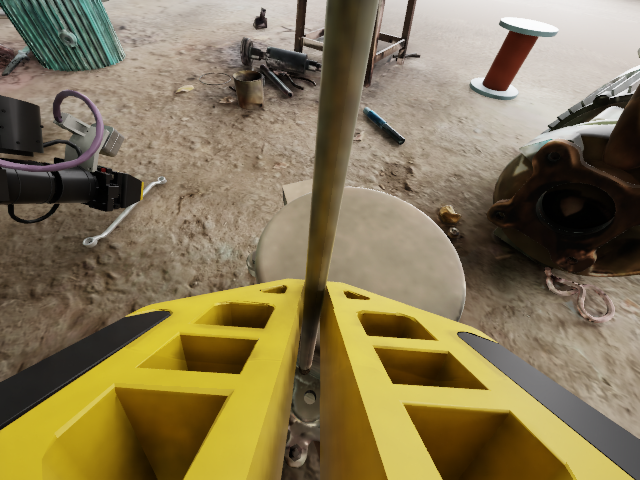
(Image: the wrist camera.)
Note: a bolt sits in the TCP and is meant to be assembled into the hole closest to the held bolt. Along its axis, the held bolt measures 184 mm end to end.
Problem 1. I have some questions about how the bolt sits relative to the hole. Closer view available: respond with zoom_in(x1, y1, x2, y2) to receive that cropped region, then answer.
zoom_in(250, 320, 350, 420)
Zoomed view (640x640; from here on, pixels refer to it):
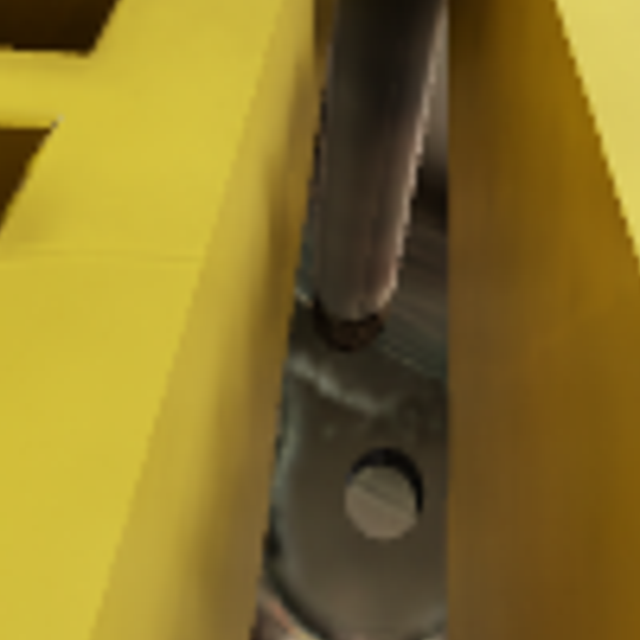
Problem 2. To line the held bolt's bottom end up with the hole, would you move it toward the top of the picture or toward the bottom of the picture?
Down
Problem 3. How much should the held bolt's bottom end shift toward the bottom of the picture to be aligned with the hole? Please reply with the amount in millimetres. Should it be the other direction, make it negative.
8.0
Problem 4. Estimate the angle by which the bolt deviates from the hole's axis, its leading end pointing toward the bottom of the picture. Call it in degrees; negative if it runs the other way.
6
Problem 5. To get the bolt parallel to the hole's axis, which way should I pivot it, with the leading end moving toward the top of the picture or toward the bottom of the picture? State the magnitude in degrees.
6 degrees up
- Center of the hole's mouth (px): [384, 492]
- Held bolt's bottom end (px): [348, 313]
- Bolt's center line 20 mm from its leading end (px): [363, 202]
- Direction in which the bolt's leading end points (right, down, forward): [-0.09, 0.69, 0.72]
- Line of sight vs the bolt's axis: 17 degrees
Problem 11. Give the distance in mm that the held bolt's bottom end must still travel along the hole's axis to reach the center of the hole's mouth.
Can't tell exactly from nearly end-on: probably 12 to 27 mm. A look from the side would settle it.
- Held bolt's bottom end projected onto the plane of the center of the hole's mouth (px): [343, 373]
